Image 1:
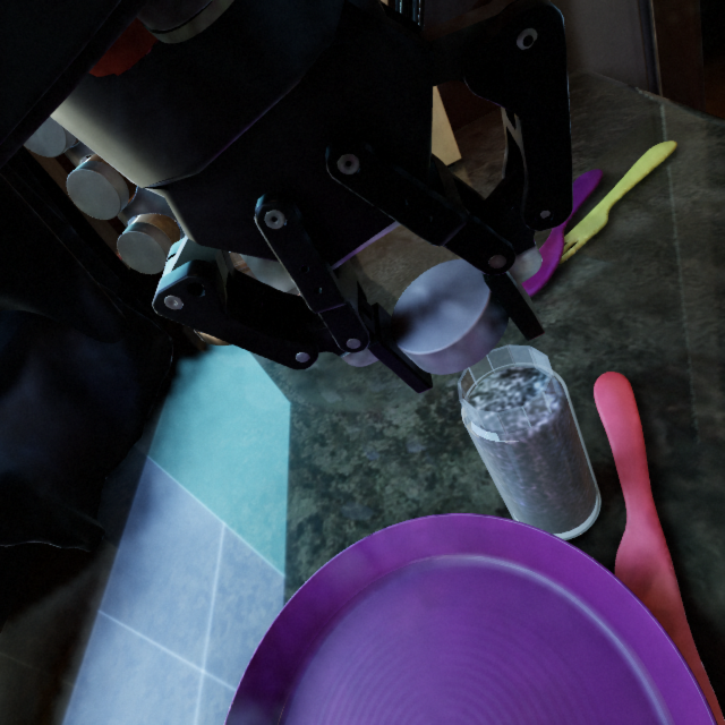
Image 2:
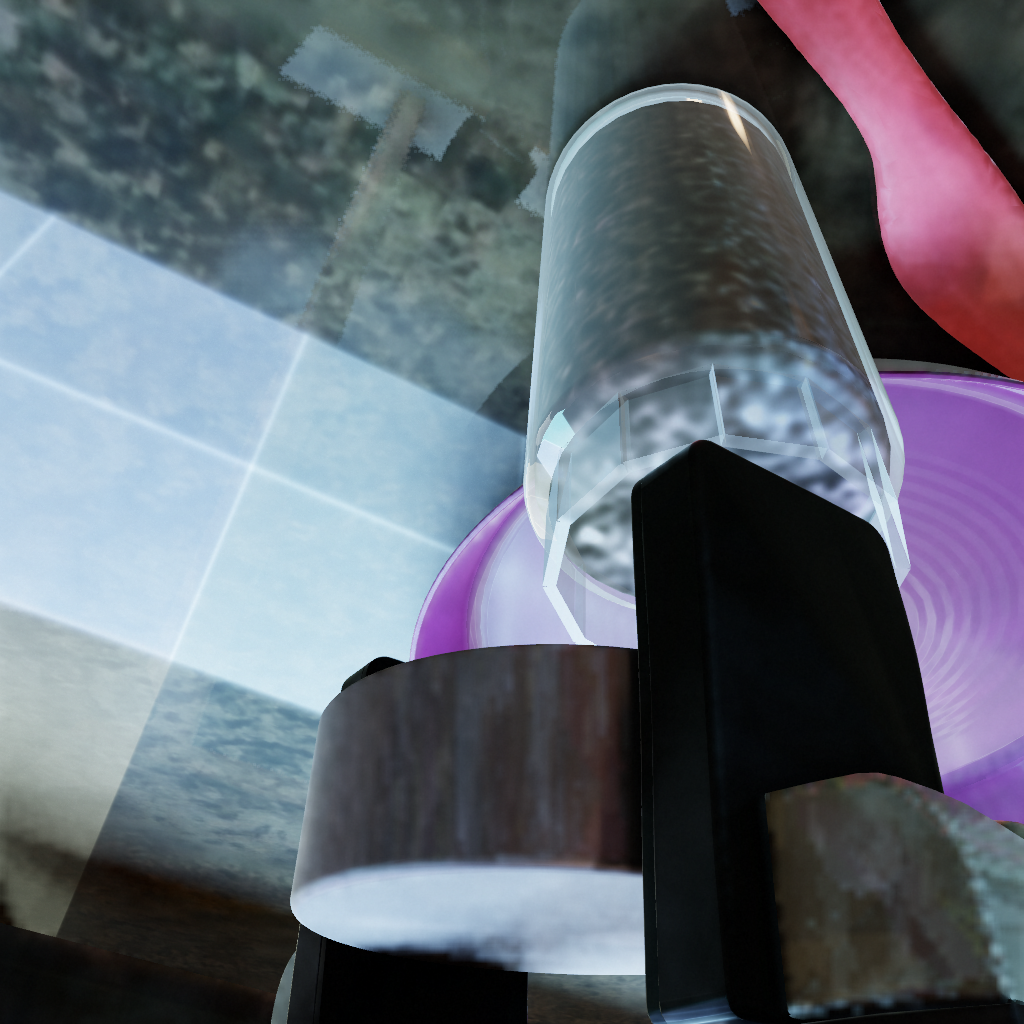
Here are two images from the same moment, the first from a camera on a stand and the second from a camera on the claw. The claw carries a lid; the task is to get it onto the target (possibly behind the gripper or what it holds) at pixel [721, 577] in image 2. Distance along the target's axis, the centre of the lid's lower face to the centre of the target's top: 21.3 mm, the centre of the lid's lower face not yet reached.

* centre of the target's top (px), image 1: (502, 377)
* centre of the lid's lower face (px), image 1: (457, 326)
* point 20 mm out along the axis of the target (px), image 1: (487, 340)
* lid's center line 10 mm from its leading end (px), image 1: (444, 311)
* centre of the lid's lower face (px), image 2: (565, 749)
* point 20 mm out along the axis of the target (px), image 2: (745, 742)
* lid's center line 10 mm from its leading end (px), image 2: (564, 869)
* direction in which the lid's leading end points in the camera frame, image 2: [0.04, -0.83, 0.55]
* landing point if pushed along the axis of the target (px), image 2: (569, 574)
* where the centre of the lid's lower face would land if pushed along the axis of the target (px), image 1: (474, 364)
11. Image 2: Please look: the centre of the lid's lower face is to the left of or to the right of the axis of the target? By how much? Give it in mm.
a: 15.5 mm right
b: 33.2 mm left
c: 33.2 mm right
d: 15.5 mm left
d
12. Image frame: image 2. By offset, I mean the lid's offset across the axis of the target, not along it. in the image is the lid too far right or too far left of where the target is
too far left
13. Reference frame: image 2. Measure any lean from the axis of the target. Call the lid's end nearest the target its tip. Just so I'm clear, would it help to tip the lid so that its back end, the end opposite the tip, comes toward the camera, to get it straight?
Yes
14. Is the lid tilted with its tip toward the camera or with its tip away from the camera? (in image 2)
It's tilted 14° with its tip toward the camera.
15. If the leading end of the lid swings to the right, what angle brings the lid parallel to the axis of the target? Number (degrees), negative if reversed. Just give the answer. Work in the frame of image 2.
-1
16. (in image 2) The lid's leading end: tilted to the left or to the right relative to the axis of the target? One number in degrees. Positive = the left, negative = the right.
-1
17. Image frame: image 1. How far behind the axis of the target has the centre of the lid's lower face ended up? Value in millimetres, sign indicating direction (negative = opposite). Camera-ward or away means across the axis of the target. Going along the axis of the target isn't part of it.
13.3
